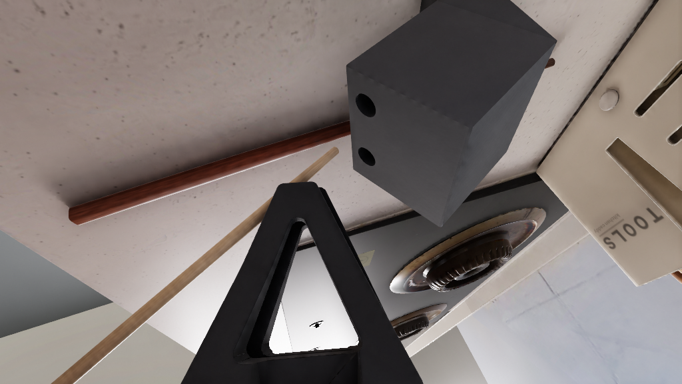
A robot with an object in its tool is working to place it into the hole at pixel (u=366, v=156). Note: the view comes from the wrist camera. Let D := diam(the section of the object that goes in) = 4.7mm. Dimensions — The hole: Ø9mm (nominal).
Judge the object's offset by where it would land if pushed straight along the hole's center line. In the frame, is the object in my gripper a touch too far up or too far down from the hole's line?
up

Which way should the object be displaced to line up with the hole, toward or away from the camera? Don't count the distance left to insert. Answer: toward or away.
toward

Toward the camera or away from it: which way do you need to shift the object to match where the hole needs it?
Toward

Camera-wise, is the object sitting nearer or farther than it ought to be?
farther

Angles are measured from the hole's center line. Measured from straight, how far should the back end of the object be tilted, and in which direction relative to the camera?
8°, toward the camera

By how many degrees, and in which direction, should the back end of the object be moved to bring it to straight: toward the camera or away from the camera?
8°, toward the camera
